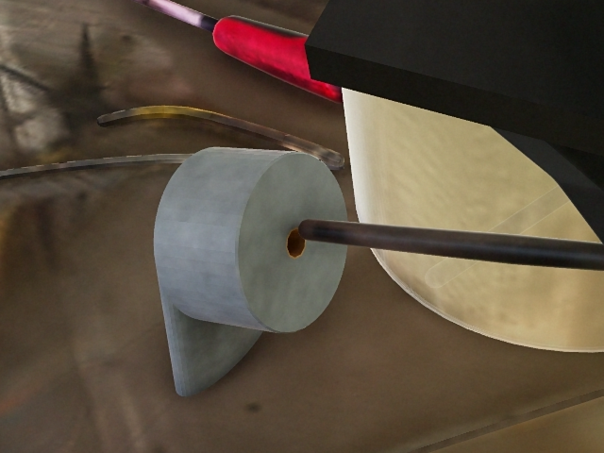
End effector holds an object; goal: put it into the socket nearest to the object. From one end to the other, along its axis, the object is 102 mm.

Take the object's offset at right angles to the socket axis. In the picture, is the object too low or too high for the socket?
It's too high in the picture.

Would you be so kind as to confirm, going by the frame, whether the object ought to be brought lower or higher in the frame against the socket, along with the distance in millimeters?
Lower, 3.3 mm

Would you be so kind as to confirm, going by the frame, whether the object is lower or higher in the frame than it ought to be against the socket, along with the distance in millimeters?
Higher, 3.3 mm
